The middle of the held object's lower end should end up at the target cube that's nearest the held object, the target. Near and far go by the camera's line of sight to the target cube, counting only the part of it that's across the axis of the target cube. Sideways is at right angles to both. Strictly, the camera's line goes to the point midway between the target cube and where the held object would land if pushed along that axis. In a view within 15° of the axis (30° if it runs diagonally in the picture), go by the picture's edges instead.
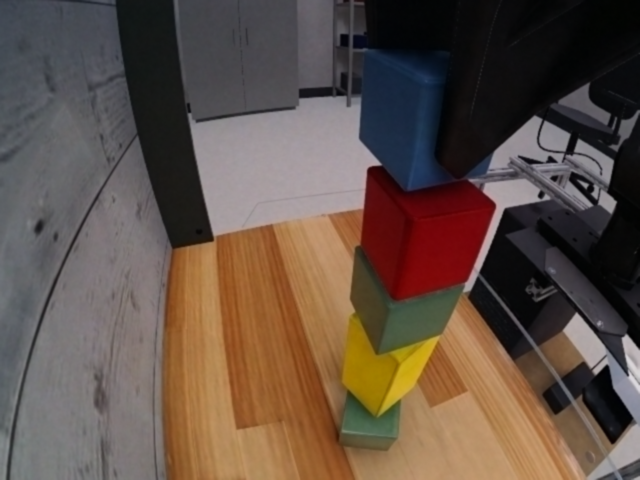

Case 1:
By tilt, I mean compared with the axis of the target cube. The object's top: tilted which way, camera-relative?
Toward the camera.
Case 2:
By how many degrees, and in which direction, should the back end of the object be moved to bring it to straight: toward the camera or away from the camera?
8°, away from the camera
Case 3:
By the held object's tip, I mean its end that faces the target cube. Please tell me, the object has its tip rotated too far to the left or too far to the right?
Too far to the left.
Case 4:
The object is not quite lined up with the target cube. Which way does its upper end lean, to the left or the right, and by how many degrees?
To the right, 2°
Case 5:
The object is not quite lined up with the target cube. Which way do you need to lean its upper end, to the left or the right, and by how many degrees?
To the left, 2°
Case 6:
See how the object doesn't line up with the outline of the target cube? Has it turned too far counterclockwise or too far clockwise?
counterclockwise
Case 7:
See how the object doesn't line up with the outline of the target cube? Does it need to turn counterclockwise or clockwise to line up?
clockwise
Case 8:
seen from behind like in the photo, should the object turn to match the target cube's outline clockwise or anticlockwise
clockwise
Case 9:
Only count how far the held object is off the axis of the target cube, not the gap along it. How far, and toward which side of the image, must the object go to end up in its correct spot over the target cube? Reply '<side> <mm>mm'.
right 4.2mm
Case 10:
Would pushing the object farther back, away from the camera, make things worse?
Yes
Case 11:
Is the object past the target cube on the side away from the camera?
Yes
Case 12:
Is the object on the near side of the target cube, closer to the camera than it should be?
No
